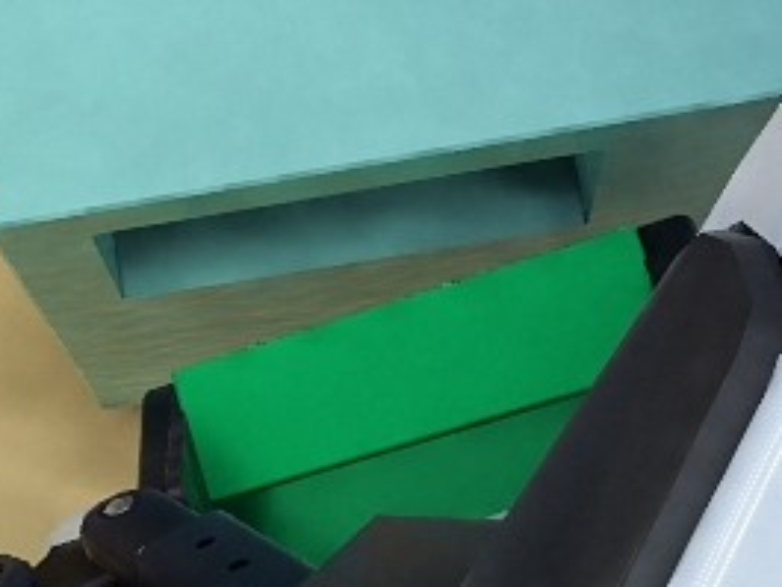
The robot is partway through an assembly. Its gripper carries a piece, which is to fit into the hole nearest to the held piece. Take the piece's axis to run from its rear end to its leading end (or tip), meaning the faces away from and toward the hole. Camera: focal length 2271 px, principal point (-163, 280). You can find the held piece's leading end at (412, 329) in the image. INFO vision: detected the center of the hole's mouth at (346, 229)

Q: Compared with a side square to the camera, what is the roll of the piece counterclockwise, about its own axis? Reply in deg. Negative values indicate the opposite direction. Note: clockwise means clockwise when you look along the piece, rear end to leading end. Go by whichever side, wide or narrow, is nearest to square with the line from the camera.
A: 4
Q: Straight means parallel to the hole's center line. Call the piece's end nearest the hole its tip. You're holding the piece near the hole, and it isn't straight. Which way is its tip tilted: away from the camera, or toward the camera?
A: away
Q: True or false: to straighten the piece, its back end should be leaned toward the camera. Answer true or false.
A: false
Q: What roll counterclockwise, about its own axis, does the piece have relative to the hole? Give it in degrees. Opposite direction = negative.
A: 8
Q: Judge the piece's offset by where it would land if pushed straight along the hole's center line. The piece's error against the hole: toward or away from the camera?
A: Away
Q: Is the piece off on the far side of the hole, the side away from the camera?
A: Yes
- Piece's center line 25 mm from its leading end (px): (466, 500)
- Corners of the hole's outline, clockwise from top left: (90, 235), (605, 148), (587, 224), (122, 299)
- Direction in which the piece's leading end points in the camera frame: [-0.20, -0.91, 0.36]
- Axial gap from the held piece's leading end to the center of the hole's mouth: 13.4 mm
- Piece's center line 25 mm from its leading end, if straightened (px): (444, 506)
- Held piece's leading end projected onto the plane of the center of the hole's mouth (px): (396, 238)
